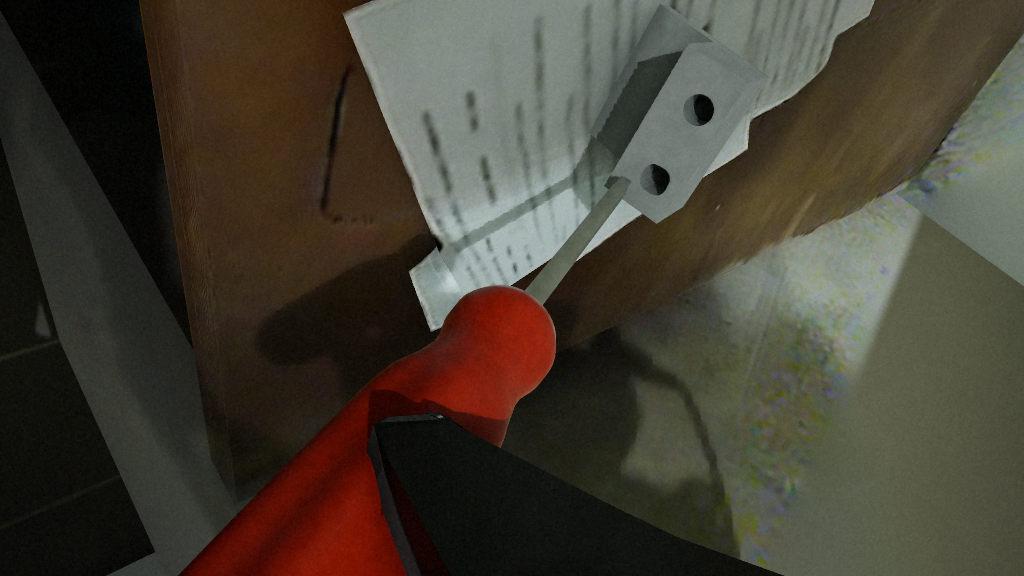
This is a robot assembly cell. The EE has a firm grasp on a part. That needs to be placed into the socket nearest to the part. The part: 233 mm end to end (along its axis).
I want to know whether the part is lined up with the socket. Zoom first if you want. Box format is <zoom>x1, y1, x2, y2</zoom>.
<zoom>570, 100, 710, 240</zoom>
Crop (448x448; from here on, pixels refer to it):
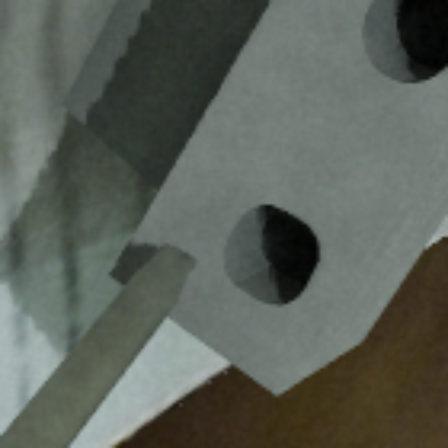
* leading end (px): (183, 254)
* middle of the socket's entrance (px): (270, 255)
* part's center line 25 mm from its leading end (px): (131, 319)
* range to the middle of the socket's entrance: 28.1 cm
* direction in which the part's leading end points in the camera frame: [0.35, -0.40, 0.85]
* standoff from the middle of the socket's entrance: 4.4 mm
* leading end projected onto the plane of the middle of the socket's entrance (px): (197, 248)
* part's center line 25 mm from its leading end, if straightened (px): (94, 294)
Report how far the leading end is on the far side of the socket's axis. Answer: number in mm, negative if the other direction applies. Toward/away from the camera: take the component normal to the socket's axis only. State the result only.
7.8
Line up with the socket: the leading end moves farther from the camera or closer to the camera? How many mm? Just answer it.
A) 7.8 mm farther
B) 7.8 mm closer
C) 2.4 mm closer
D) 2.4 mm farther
B
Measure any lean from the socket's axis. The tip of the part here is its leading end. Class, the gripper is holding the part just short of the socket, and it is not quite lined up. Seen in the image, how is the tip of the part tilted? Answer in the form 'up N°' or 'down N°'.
up 9.4°
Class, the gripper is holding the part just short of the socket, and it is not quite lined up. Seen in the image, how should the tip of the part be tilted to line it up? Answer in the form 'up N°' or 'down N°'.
down 9.4°
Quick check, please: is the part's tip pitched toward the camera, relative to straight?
No
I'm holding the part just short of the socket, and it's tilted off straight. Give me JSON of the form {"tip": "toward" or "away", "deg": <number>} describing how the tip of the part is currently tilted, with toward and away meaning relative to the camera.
{"tip": "away", "deg": 5.7}
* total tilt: 11.0 deg
